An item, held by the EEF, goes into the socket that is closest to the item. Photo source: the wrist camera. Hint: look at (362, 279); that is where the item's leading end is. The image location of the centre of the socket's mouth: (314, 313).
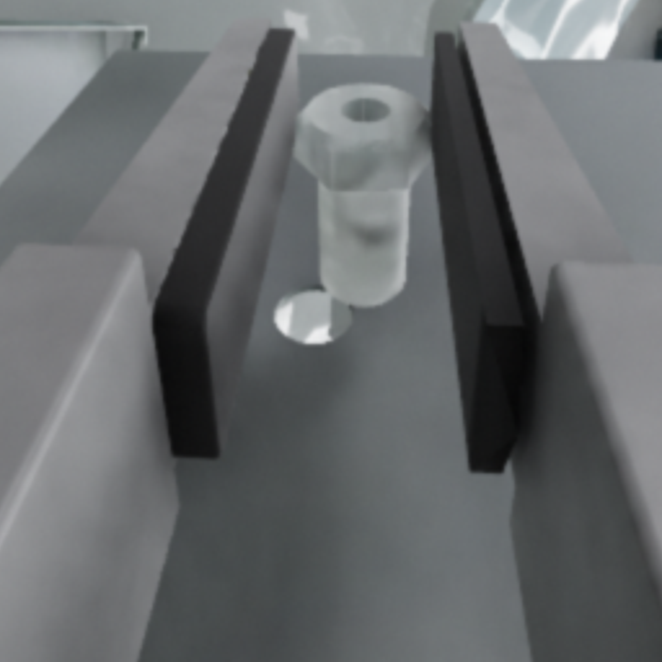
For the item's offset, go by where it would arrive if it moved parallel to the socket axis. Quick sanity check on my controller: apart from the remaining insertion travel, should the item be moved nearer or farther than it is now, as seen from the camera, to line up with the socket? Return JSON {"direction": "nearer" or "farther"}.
{"direction": "farther"}
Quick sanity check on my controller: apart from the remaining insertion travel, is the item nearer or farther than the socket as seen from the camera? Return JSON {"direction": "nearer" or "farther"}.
{"direction": "nearer"}
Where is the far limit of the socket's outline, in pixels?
(315, 286)
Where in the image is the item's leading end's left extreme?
(320, 279)
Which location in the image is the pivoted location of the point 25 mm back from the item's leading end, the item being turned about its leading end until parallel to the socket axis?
(364, 110)
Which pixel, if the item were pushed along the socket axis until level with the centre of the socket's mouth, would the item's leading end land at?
(361, 343)
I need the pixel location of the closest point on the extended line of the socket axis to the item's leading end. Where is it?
(312, 251)
